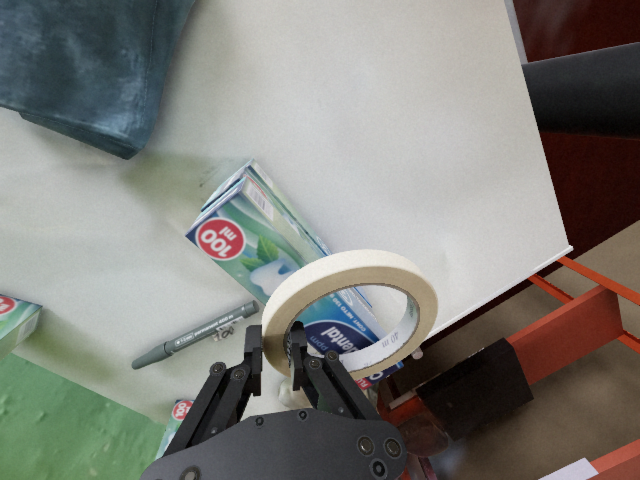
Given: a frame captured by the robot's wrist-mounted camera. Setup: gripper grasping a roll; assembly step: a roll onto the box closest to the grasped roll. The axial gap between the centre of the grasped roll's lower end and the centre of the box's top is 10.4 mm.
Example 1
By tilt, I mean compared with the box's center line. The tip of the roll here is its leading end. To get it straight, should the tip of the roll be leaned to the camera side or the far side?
Lean it 9° to the far side.
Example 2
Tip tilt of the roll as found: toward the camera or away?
As found, the tip is tilted 9° toward the camera.
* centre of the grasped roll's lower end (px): [347, 317]
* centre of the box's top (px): [316, 314]
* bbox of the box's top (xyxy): [181, 189, 405, 391]
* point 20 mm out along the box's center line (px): [321, 338]
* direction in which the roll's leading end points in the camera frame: [-0.18, -0.55, 0.81]
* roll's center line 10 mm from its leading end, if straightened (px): [351, 329]
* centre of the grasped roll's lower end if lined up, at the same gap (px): [318, 326]
